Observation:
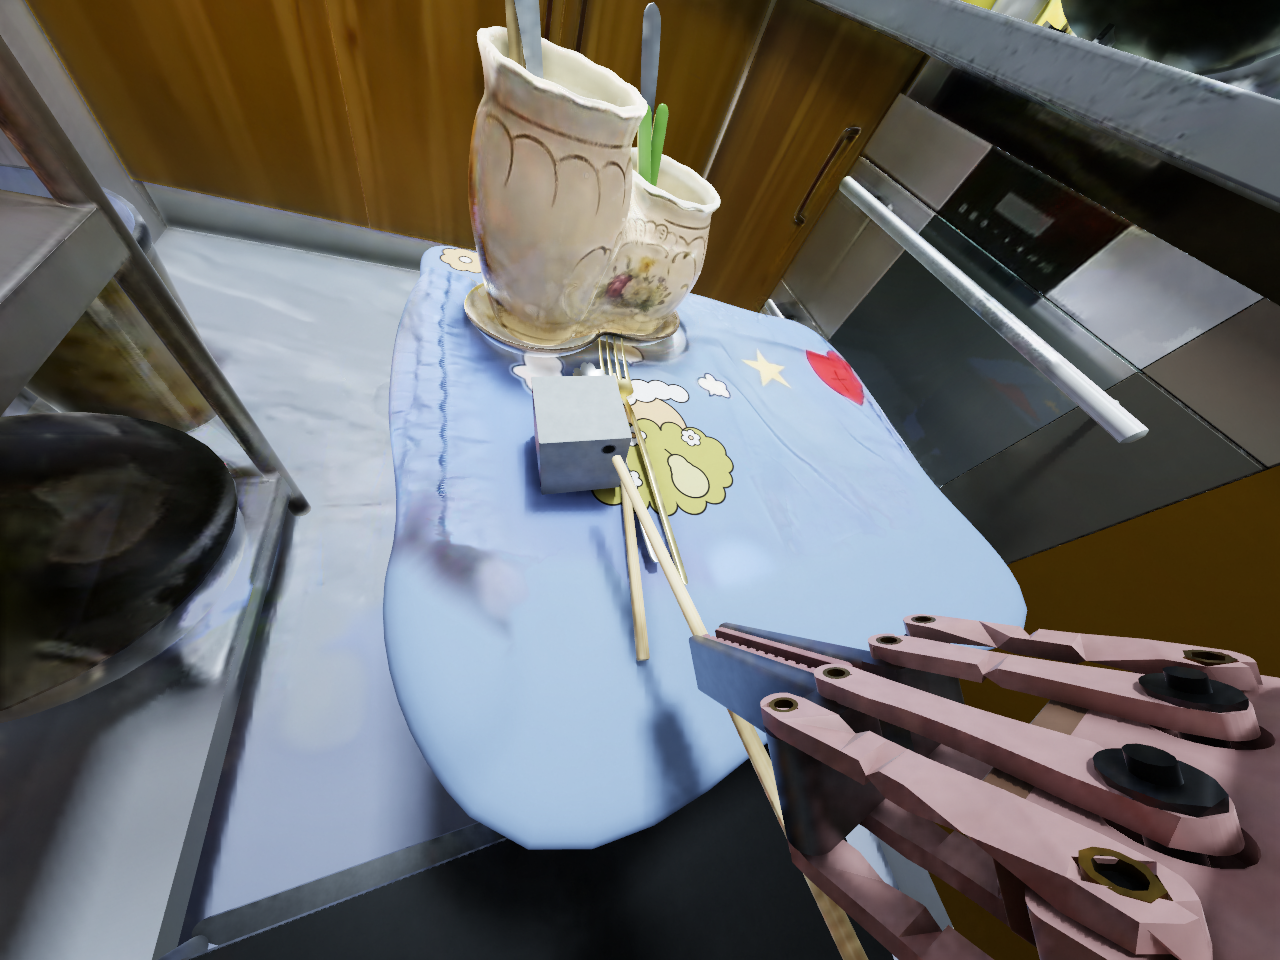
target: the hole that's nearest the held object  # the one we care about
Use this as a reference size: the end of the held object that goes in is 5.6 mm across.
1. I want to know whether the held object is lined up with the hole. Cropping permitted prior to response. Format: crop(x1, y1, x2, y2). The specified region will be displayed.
crop(580, 400, 680, 500)
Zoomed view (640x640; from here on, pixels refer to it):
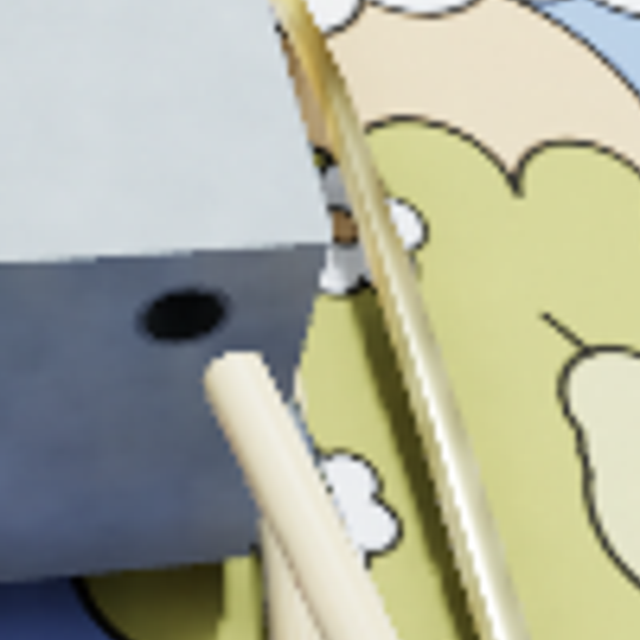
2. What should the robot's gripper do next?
Tilt the held object's tail end 10 deg left, pivoting on its leading end. Move the held object 3 mm left and 5 mm farther from the camera. Then slide it straight in.
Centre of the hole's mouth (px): (183, 316)
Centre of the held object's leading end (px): (229, 367)
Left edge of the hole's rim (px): (142, 326)
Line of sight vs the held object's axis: 57 deg
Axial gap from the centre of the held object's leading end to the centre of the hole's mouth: 10 mm
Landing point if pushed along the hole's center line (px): (206, 272)
